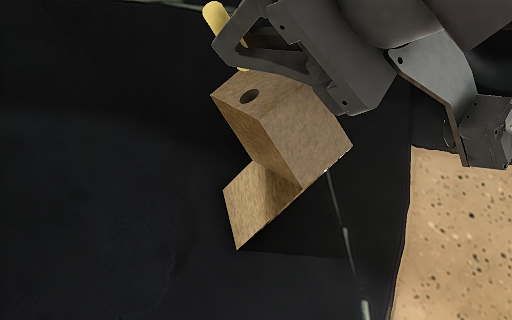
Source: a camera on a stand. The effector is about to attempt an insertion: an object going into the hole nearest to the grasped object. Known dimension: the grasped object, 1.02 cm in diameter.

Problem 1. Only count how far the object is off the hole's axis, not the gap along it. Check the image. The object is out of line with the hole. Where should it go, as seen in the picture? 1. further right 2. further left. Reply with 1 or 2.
2
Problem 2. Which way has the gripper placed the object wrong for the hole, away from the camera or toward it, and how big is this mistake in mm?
Toward the camera, 2.4 mm.
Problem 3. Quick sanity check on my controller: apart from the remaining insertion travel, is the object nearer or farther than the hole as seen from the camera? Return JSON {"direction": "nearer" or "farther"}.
{"direction": "nearer"}
